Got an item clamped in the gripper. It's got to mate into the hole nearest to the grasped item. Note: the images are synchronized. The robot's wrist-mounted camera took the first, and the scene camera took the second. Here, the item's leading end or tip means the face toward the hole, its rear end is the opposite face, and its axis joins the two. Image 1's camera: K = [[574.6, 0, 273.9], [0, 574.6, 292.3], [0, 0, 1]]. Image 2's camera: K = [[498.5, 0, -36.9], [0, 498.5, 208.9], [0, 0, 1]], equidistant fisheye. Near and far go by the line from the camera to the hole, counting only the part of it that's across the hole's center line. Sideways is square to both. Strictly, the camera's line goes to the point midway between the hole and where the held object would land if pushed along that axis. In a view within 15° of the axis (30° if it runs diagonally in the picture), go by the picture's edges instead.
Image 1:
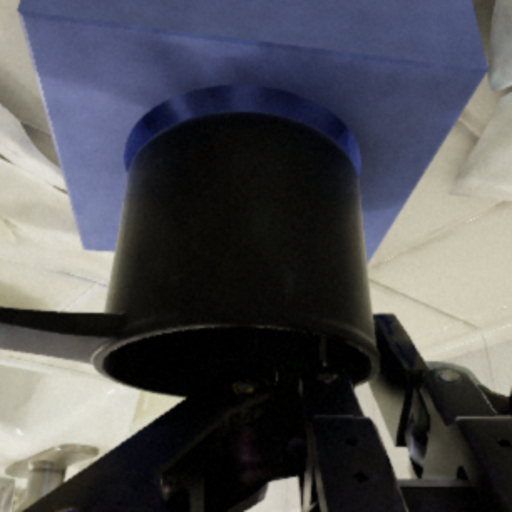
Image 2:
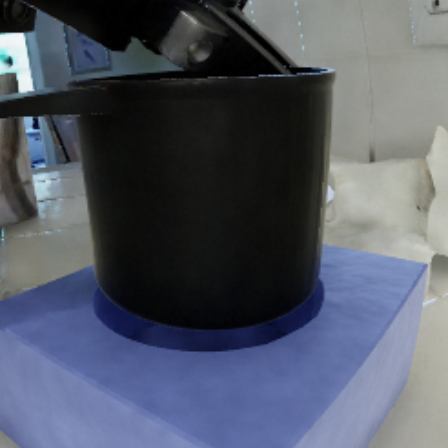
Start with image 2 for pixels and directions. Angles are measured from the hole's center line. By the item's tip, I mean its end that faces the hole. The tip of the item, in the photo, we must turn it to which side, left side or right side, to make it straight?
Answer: right
